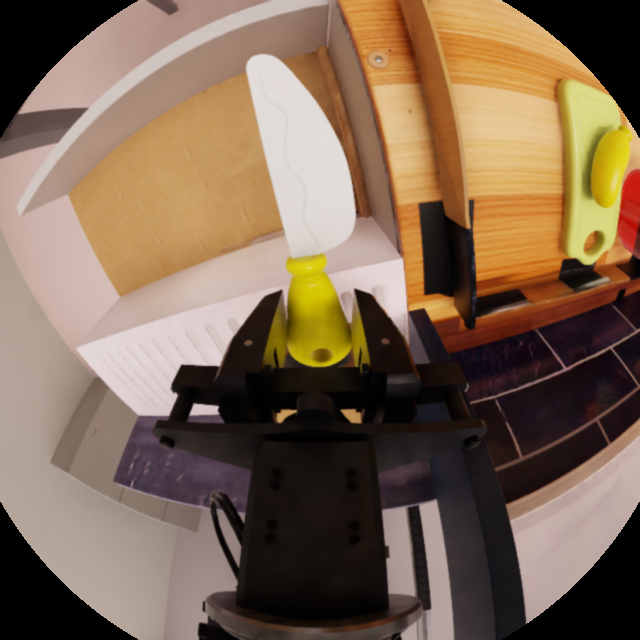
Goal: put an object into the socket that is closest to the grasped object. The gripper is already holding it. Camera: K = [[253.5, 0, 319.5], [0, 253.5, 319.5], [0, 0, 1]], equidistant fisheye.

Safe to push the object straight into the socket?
No. Swing the object's rear end 4° to the right and 2° nearer to the camera, pivoting on its leading end. Move the object 3.2 mm to the left and 6.1 mm further from the camera. Then slide it straight in.

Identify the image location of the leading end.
(323,363)

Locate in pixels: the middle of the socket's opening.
(316,358)

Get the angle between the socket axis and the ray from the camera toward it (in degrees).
44°

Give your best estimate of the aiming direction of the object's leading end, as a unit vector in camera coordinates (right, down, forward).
[0.11, 0.81, 0.58]

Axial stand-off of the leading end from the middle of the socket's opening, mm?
2.6 mm

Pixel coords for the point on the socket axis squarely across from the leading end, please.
(316,355)

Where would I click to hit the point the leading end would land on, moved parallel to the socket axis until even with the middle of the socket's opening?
(323,366)
